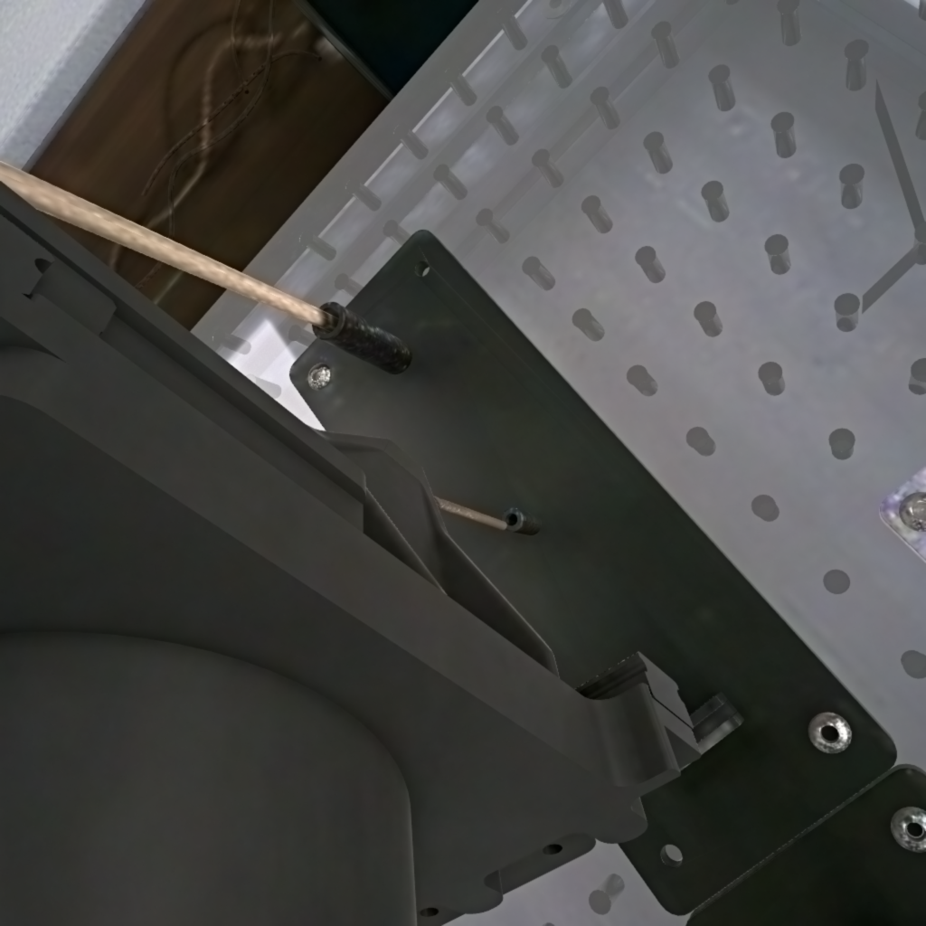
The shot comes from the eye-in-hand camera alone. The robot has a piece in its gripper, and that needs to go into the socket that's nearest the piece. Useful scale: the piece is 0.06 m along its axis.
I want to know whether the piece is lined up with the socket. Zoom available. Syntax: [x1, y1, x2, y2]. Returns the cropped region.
[430, 480, 530, 580]
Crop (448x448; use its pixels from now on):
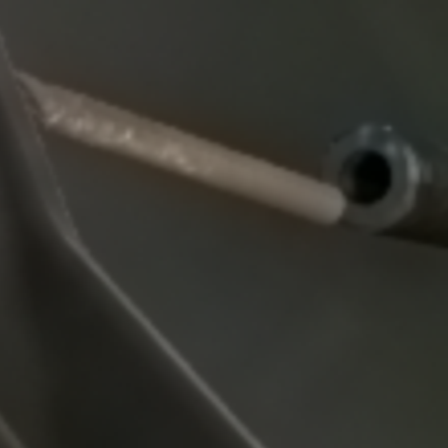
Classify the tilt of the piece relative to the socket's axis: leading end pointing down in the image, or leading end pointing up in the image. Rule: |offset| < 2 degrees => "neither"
Down
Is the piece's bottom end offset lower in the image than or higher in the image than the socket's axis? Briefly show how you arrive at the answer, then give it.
Leading end at (329, 205), socket at (365, 177)
Gap along the axis ≈ 5.4 mm
Pushed straight in, it lands at (364, 213)
Its miss has a component of 35.3 px down in the image
Scale that way ≈ 16.82 px/mm
Offset = 35.3 / 16.82 = 2.1 mm
=> Lower
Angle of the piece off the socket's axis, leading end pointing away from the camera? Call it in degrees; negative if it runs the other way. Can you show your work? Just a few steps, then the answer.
If it were straight, the piece would be seen about 23° from end-on
It's seen about 31° from end-on
Its back end leans 31 - 23 = 8° farther from the camera, so its leading end points closer to the camera
=> -8
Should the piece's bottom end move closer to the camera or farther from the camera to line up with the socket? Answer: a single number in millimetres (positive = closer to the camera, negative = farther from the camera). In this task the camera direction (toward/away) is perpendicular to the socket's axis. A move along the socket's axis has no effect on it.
-0.4
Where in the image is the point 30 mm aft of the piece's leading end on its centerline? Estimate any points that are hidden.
(47, 106)
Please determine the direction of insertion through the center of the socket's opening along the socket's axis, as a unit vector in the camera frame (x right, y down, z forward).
[0.43, 0.15, 0.89]
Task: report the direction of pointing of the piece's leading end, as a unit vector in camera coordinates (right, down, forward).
[0.52, 0.24, 0.82]
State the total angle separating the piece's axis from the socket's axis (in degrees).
8 degrees
